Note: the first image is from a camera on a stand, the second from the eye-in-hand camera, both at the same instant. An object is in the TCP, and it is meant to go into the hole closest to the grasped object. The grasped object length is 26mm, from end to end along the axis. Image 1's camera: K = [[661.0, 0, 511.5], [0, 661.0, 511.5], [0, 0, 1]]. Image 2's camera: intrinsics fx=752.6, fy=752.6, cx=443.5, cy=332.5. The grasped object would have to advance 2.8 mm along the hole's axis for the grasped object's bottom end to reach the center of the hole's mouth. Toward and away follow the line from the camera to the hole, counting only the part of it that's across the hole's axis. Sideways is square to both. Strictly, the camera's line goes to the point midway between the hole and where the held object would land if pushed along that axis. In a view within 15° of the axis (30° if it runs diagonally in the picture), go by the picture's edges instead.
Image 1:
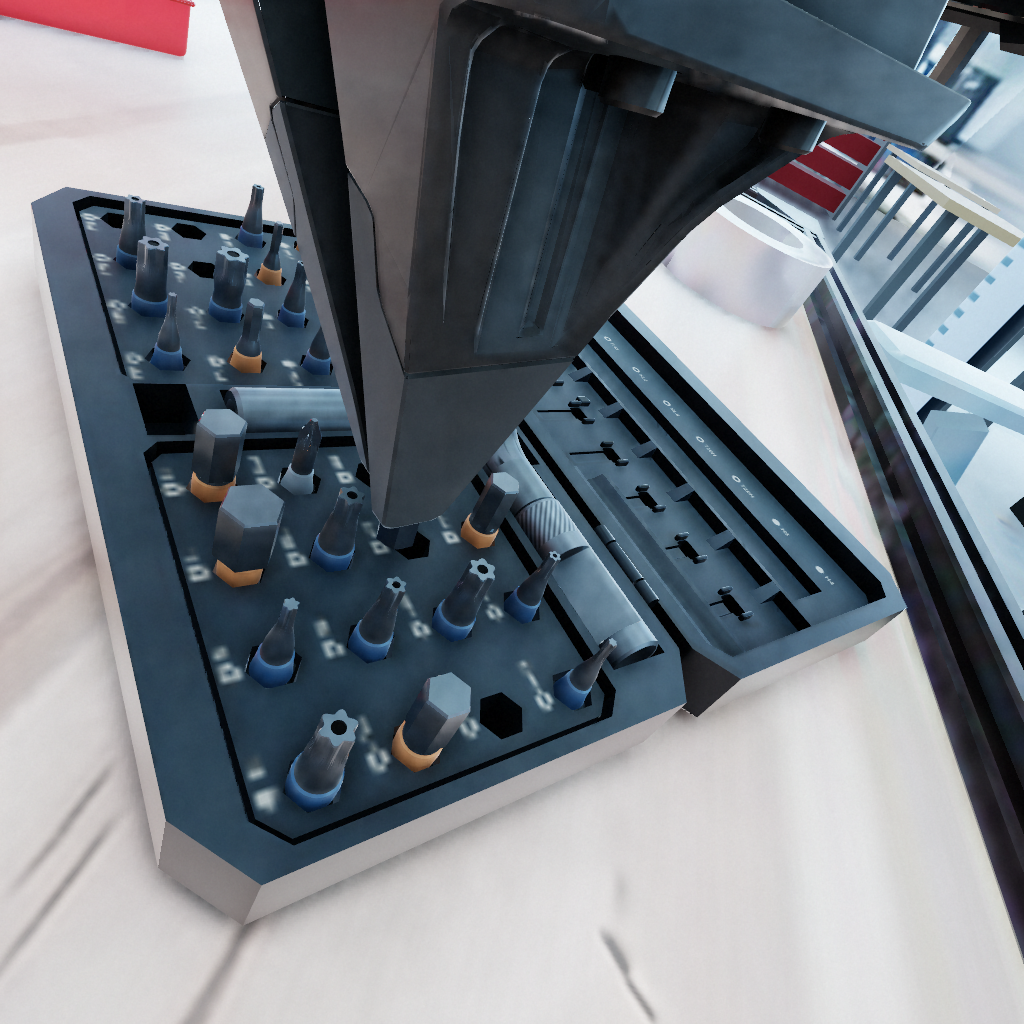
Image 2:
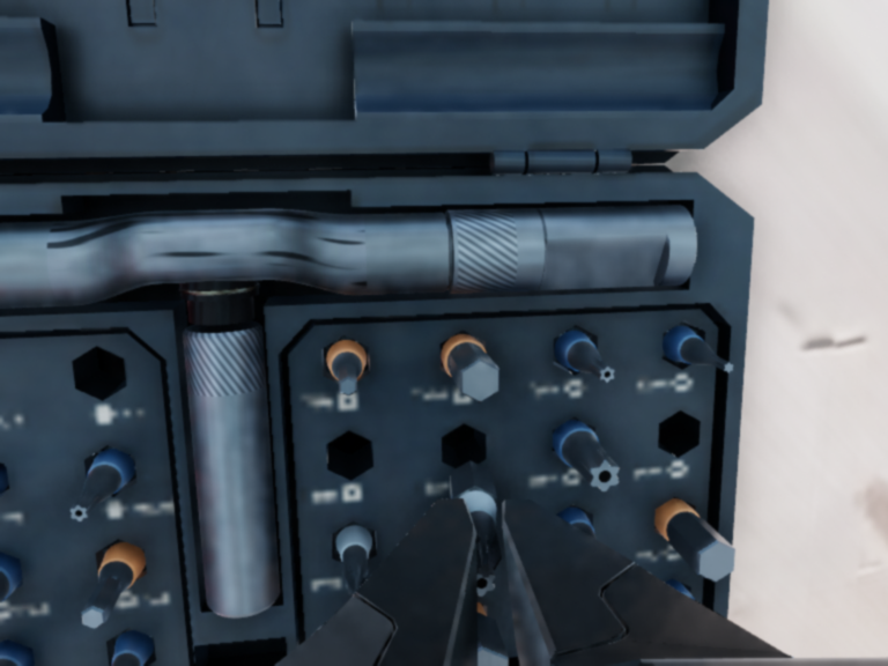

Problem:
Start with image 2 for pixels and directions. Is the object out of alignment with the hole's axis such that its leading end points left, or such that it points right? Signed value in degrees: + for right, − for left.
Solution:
+6
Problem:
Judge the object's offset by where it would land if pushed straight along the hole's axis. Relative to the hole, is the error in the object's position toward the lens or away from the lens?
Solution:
Away from the lens
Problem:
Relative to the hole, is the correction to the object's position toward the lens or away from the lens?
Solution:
Toward the lens
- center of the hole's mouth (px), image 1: [410, 543]
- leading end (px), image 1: [394, 537]
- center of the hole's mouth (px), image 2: [464, 448]
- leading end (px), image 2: [470, 480]
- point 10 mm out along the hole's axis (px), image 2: [475, 472]
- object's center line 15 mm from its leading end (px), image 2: [478, 528]
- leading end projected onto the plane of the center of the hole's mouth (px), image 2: [467, 473]
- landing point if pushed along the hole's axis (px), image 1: [390, 548]
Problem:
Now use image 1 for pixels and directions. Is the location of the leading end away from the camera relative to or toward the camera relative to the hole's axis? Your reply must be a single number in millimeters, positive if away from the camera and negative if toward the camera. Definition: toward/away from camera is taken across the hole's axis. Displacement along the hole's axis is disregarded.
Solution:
-3.1
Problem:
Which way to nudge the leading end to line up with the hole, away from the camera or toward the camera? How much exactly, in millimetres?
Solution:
3.1 mm away
